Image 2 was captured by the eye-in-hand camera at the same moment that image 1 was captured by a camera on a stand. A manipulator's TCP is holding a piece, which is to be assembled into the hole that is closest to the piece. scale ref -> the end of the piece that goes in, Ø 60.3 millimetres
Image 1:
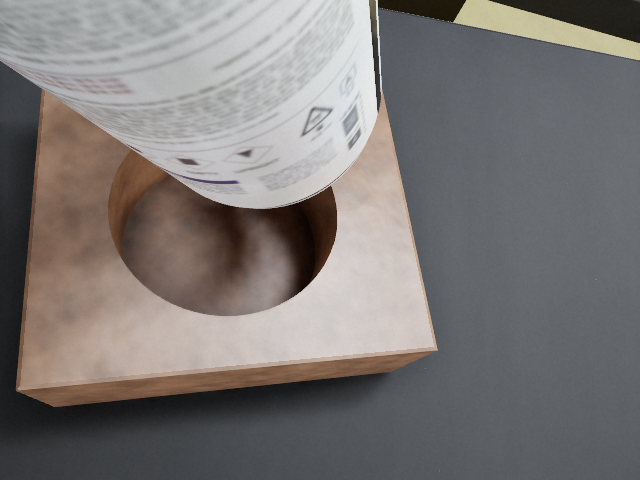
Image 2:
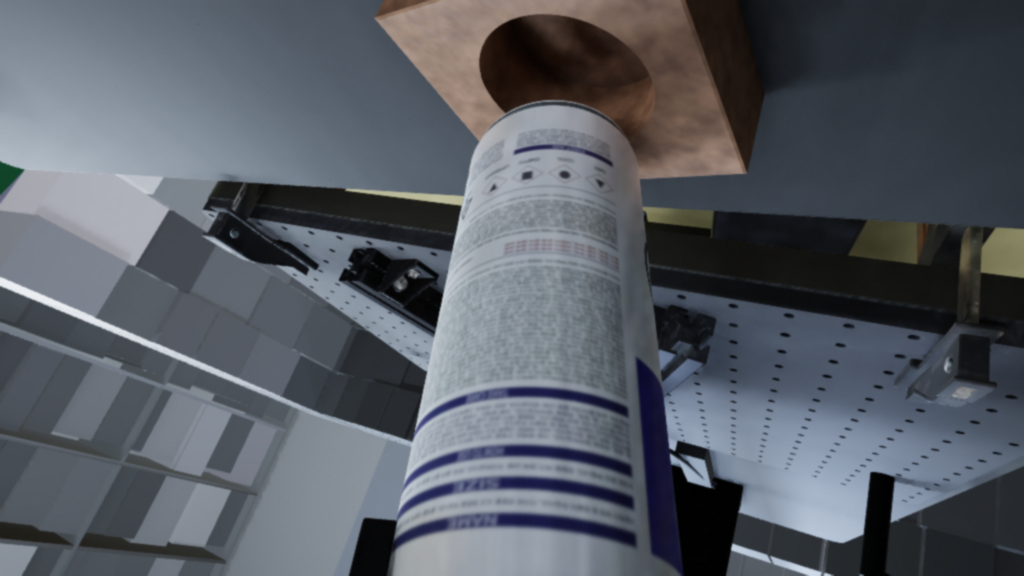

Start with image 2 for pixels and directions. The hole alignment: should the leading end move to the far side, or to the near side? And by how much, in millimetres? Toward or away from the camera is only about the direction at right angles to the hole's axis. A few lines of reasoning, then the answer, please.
Image 2: leading end at (553, 171), hole at (564, 88)
Image 1: leading end at (266, 101), hole at (228, 206)
Let g be the gap along the axis, d the offset away from image 2's camera, and s the offset to the right in image 2
s ≈ 6.4 mm
In image 2 it looks 28.1 mm out along the axis: 0.78 g + 0.63 d - 0.01 s = 28.1
In image 1 it looks 5.7 mm across the axis (right is positive): 0.48 d - 0.88 s = 5.7
Solving: g = 17.0 mm, d = 23.6 mm
Final answer: Near side, 23.6 mm
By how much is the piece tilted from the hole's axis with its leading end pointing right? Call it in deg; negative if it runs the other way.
-10
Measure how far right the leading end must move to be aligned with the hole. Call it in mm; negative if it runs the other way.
-6.4
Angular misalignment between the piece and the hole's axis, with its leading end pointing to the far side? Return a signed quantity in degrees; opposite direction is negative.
24
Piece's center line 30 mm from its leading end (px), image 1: (231, 39)
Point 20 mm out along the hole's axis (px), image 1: (234, 168)
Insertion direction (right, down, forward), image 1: [-0.22, 0.39, 0.89]
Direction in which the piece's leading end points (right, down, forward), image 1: [0.14, 0.16, 0.98]
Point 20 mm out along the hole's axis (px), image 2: (546, 135)
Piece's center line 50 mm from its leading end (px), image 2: (548, 268)
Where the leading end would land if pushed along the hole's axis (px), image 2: (567, 133)
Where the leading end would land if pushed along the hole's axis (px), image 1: (258, 138)
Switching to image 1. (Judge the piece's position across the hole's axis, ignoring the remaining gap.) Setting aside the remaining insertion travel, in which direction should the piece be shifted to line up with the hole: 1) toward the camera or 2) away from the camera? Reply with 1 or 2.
1
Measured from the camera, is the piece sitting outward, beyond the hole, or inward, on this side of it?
Outward
